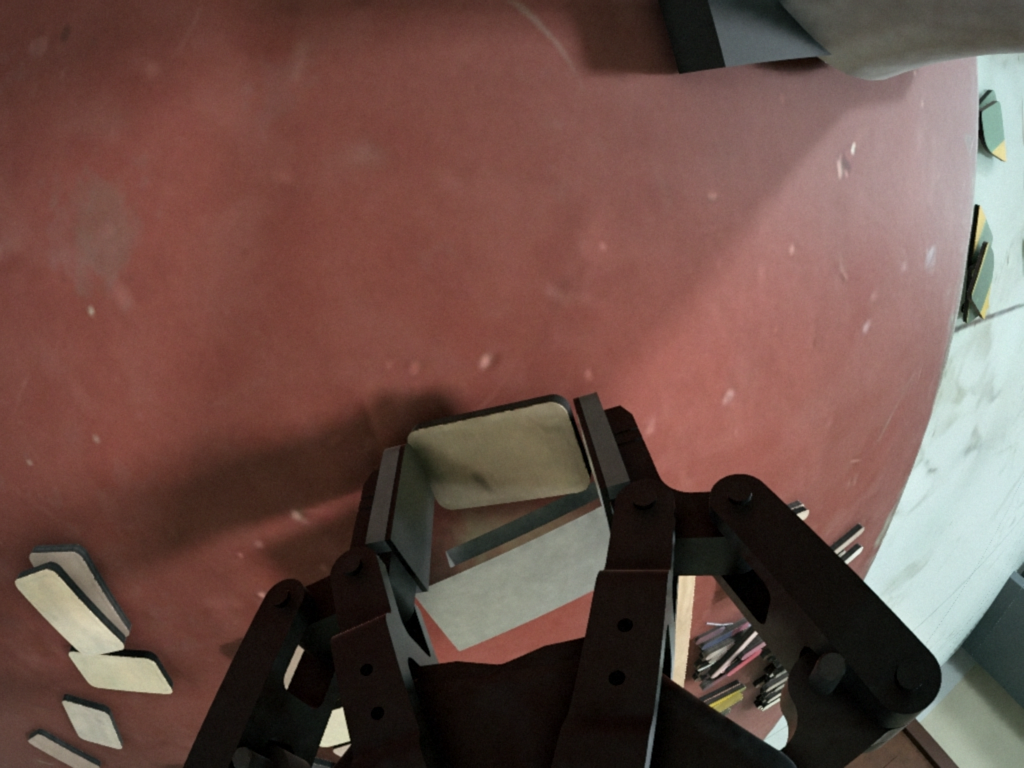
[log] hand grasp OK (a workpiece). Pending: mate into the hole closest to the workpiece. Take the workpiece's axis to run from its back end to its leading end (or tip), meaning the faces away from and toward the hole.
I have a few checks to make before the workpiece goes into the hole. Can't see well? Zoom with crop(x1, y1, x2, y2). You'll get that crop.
crop(350, 330, 690, 670)
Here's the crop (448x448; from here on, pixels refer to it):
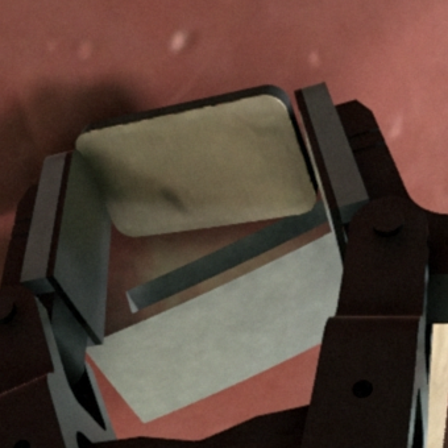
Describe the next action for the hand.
Tilt the workpiece's back end 9° nearer to the camera, pivoting on its leading end. Twist it 29° anticlockwise, as seen from its back end. Shift the workpiece 7.2 mm nearer to the camera. Then guide it straight in.
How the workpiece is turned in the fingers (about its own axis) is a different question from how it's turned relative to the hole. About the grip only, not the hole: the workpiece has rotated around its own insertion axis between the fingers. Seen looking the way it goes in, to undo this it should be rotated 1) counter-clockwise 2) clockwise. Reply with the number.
1
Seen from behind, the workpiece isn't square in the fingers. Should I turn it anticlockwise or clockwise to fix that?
anticlockwise
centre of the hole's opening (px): (233, 254)
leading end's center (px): (217, 220)
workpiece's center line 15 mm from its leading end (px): (193, 164)
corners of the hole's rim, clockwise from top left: (125, 291), (328, 196), (342, 214), (132, 313)
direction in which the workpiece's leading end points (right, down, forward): [0.34, 0.88, 0.35]
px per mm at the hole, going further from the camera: 3.2
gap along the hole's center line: 4.8 mm
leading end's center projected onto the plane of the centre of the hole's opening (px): (223, 234)
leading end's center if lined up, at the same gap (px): (226, 240)
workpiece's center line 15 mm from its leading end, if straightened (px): (195, 170)
